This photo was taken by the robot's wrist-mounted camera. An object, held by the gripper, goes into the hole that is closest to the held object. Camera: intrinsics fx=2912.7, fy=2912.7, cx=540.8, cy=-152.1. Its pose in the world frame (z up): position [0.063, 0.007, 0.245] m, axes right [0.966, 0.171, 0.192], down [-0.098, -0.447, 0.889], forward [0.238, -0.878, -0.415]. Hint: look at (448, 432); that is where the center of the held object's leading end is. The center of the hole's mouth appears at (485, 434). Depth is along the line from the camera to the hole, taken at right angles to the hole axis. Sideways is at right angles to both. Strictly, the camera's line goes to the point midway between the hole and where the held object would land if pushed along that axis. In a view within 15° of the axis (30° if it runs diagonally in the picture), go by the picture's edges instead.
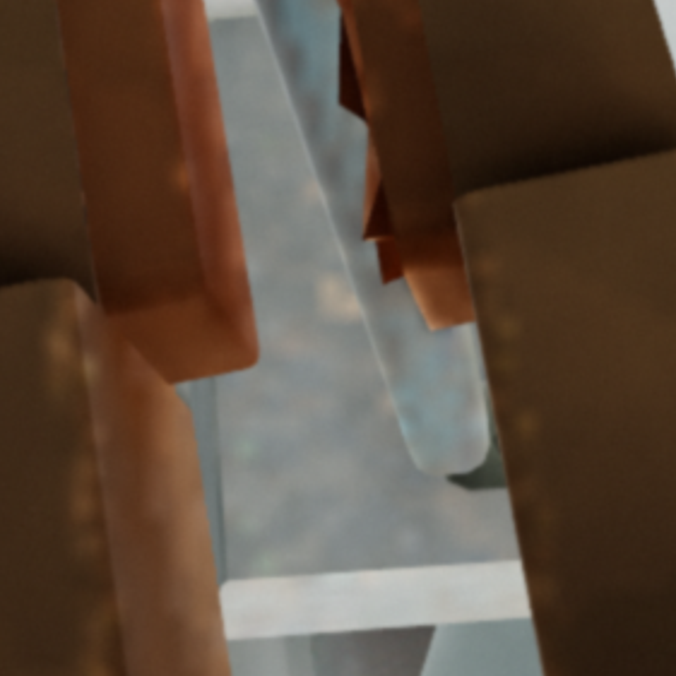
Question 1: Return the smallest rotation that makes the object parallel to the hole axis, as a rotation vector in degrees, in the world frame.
[-3, 0, -12]
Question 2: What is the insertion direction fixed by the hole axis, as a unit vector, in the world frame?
[0.00, -1.00, 0.00]
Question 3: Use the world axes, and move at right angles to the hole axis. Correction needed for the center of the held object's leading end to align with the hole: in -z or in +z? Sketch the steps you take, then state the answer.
Move right ≈ 3.2 mm, along [0.78, 0.00, 0.63]
Move away from the camera ≈ 8.7 mm, along [0.63, 0.00, -0.78]
z: 3.2 × 0.63 + 8.7 × -0.78 = -4.8 mm
So: -z
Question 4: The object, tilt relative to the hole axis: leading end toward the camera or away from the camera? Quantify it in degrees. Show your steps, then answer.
Leading end at (448, 432)
50 mm back along its center line: (411, 308)
If it were straight, that would be at (541, 256)
The difference has a component of 104.0 px toward the camera
At about 12.37 px/mm, that's 104.0 / 12.37 = 8.4 mm
Its rear end leans asin(8.4 / 50) = 10° that way, so its leading end points away from the camera
So: away, 10 deg
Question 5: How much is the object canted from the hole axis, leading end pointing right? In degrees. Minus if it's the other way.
8
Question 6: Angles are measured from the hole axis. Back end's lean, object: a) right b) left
b
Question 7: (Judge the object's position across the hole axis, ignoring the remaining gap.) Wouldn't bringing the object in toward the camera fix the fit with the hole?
No
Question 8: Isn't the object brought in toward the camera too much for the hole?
Yes
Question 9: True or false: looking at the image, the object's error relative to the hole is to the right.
False
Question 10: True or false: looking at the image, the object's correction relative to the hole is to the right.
True
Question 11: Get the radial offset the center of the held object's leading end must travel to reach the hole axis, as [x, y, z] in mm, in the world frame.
[7.9, 0.0, -4.8]
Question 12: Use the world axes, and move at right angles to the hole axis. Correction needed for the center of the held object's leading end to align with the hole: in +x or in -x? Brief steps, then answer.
Move right ≈ 3.2 mm, along [0.78, 0.00, 0.63]
Move away from the camera ≈ 8.7 mm, along [0.63, 0.00, -0.78]
x: 3.2 × 0.78 + 8.7 × 0.63 = 8.0 mm
So: +x
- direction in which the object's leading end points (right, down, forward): [0.03, 0.37, 0.93]
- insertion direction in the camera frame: [-0.17, 0.45, 0.88]
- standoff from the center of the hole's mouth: 22.2 mm
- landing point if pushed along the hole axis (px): (416, 493)
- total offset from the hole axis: 9.2 mm
